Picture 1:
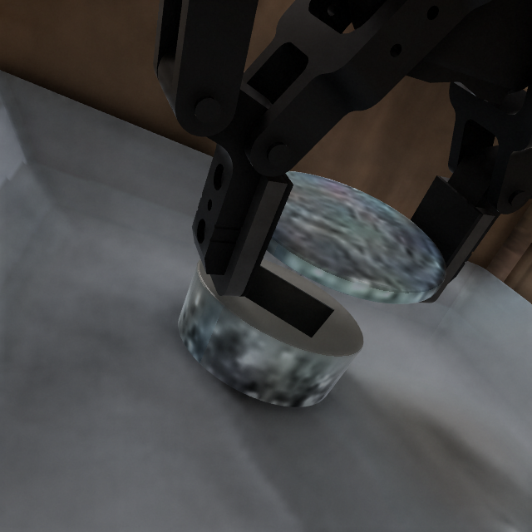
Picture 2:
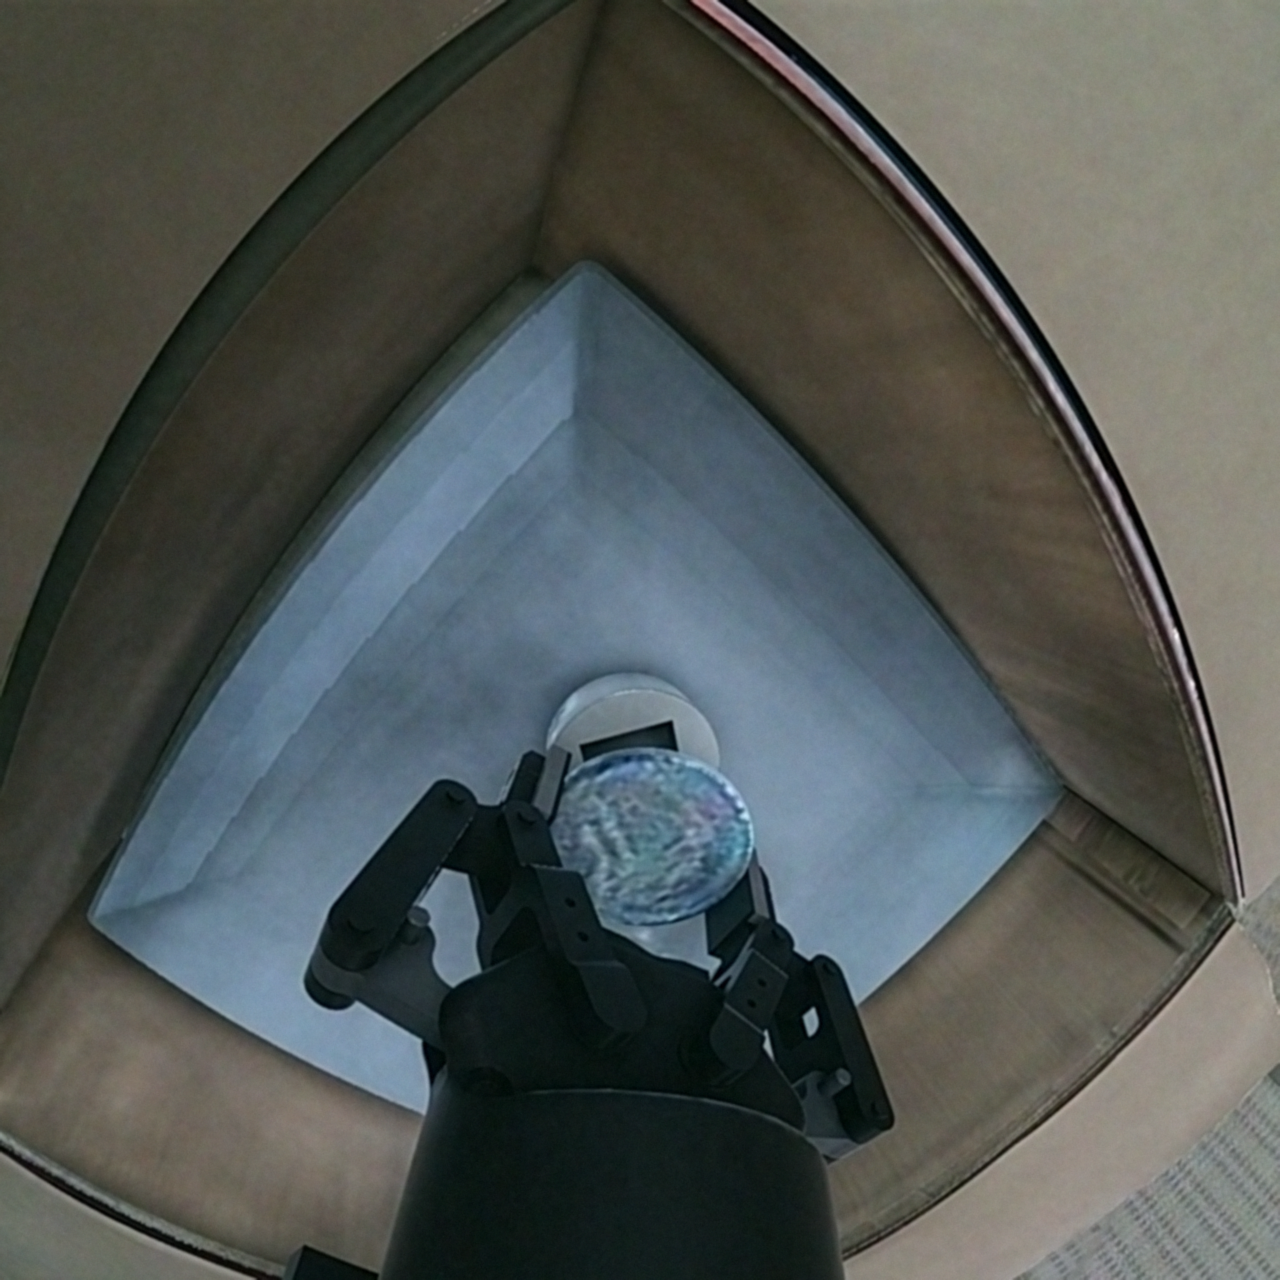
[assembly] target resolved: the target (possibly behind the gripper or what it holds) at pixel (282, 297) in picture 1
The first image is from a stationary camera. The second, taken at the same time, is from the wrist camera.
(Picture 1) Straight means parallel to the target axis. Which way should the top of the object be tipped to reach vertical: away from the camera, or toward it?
away

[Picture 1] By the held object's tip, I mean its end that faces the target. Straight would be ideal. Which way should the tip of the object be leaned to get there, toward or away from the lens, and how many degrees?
Toward the lens, 12°

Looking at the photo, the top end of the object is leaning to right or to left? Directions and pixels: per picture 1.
left

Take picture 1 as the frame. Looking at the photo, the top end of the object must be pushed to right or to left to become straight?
right

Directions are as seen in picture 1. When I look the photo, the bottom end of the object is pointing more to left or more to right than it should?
right

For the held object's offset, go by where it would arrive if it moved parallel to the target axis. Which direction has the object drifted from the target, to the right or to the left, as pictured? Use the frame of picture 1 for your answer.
It has drifted to the right.

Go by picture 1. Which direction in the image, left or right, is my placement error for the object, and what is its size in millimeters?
Right, 6.6 mm

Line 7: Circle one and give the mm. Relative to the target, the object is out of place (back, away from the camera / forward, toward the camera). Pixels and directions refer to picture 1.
Forward, toward the camera, 5.3 mm
